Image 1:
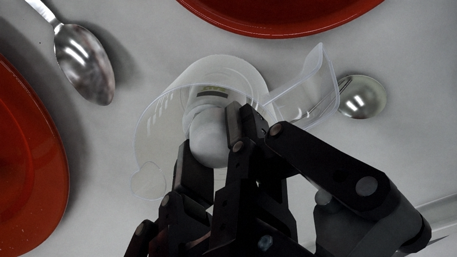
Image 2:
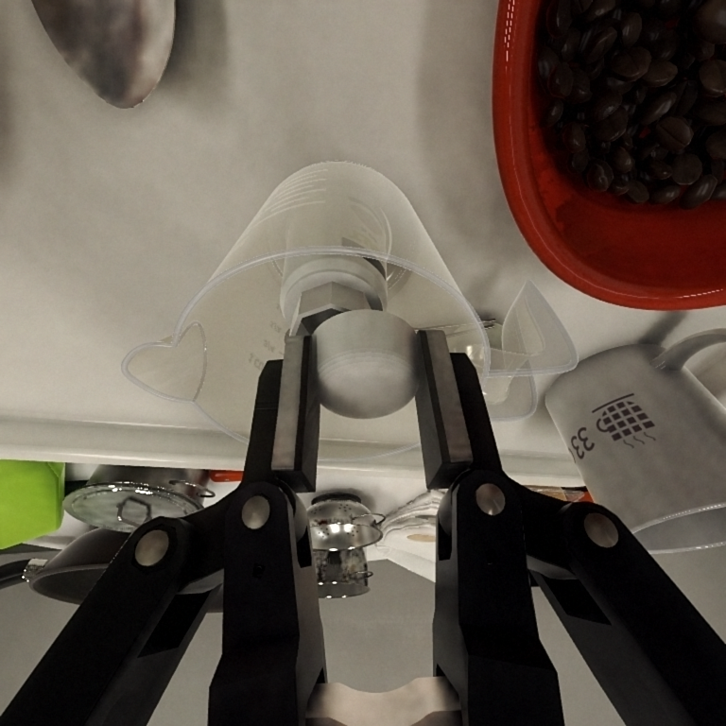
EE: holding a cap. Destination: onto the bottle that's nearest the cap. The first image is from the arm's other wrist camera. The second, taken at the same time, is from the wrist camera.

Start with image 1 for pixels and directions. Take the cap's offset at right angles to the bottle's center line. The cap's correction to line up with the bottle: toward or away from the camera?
Away

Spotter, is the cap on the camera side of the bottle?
Yes

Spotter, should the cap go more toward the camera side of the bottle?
No

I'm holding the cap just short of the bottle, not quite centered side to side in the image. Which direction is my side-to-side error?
Rightward.

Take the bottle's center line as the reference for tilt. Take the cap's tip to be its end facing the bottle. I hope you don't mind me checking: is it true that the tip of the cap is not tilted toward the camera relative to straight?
No

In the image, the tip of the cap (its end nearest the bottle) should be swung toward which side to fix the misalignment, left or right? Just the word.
right

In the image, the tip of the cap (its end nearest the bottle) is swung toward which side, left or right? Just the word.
left

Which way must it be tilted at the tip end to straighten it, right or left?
right
